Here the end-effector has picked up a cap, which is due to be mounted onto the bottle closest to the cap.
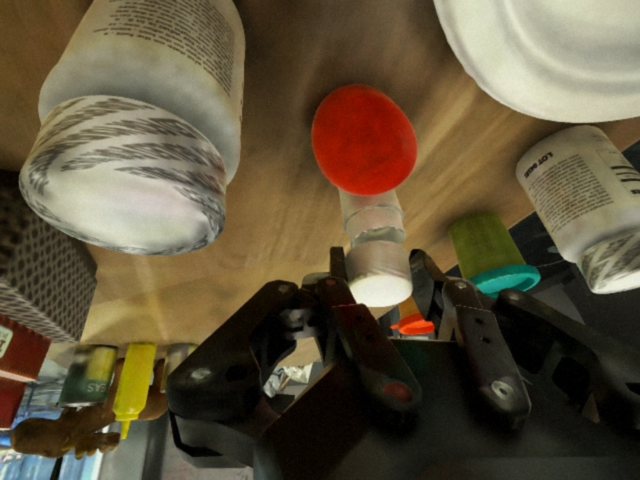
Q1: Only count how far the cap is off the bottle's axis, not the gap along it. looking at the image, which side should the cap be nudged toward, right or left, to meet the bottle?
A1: right
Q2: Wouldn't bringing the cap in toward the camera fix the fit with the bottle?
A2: Yes
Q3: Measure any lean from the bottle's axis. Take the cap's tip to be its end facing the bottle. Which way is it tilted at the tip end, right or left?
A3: right
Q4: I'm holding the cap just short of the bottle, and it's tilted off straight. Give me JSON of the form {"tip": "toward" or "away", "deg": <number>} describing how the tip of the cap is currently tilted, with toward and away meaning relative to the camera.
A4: {"tip": "away", "deg": 9}
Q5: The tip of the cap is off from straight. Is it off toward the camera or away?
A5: away
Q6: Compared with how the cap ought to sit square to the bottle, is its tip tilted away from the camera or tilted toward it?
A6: Away from the camera
